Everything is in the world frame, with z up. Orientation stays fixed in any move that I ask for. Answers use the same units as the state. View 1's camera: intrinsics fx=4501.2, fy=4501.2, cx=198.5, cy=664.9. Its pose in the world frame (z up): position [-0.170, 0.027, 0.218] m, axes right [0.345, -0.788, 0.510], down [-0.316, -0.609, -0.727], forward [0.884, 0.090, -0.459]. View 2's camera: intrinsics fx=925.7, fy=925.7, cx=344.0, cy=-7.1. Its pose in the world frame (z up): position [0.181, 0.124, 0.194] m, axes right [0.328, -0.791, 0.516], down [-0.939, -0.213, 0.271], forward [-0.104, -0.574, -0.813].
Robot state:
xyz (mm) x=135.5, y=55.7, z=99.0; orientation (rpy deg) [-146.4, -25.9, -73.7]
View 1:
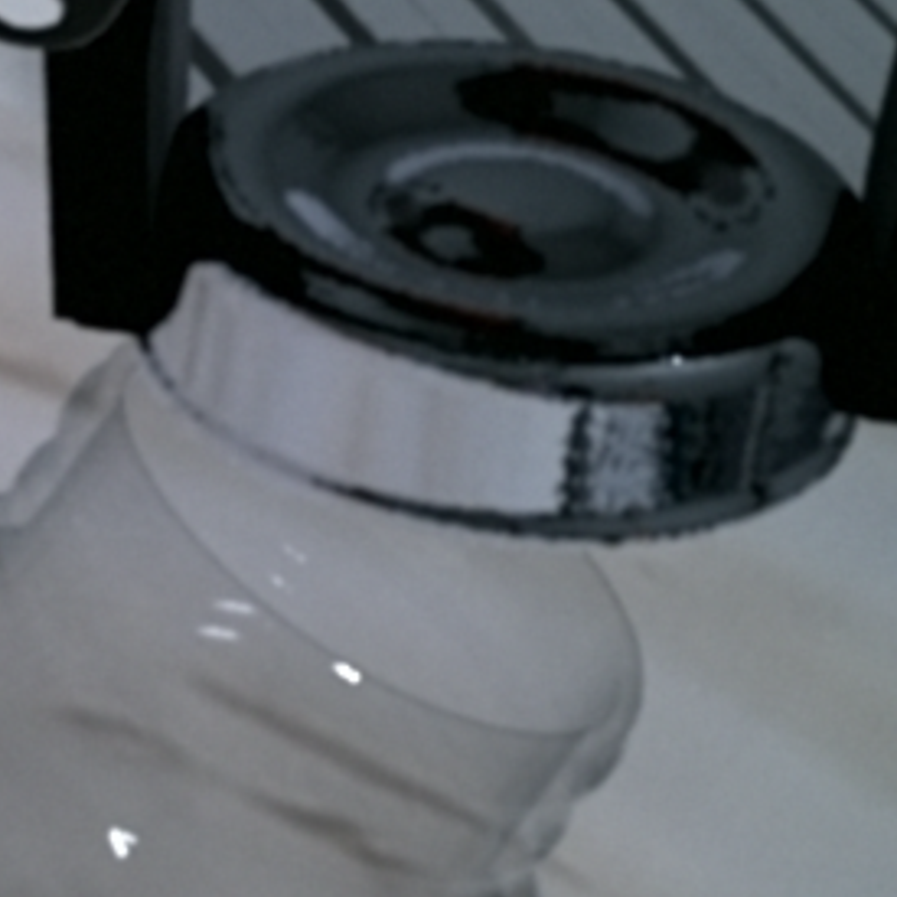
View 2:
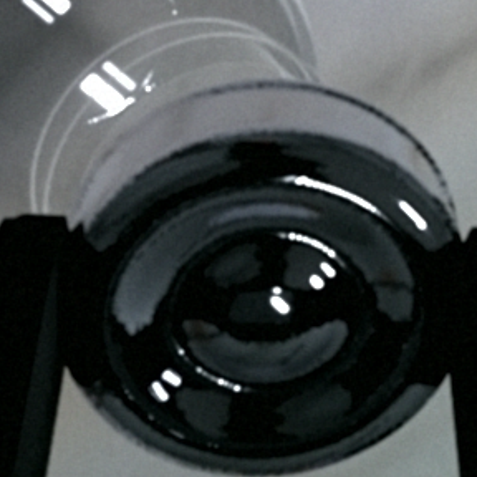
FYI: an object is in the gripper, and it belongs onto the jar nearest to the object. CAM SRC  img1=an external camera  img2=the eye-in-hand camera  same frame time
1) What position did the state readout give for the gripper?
x=135.5, y=55.7, z=99.0

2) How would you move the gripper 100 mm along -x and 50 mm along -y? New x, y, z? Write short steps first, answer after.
Now at x=135.5, y=55.7, z=99.0
Move by x=-100.0, y=-50.0, z=0.0
x: 135.5 - 100.0 = 35.5
y: 55.7 - 50.0 = 5.7
z: 99.0 + 0.0 = 99.0
Answer: x=35.5, y=5.7, z=99.0

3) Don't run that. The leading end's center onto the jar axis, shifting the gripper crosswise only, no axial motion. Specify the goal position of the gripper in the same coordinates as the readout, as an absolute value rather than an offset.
x=135.6, y=55.5, z=99.0
